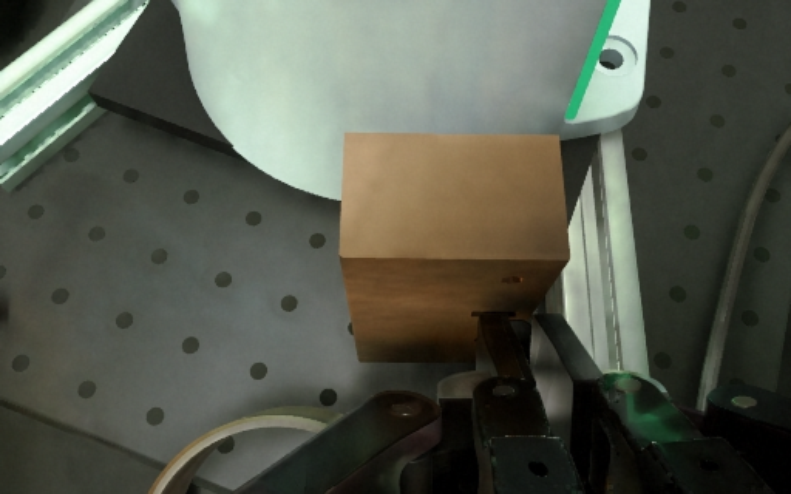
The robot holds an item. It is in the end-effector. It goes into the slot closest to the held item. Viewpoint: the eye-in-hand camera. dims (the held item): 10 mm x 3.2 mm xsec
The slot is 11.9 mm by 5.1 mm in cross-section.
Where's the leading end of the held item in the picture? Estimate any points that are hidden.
(514, 320)
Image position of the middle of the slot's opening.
(494, 314)
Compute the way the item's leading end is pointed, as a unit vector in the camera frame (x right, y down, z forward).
[0.01, -0.93, 0.36]
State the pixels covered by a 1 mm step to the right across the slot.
3.9
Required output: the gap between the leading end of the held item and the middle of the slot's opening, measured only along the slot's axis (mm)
2.0
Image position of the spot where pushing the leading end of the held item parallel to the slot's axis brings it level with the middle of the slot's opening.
(514, 313)
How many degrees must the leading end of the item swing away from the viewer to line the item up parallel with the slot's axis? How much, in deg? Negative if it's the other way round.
1
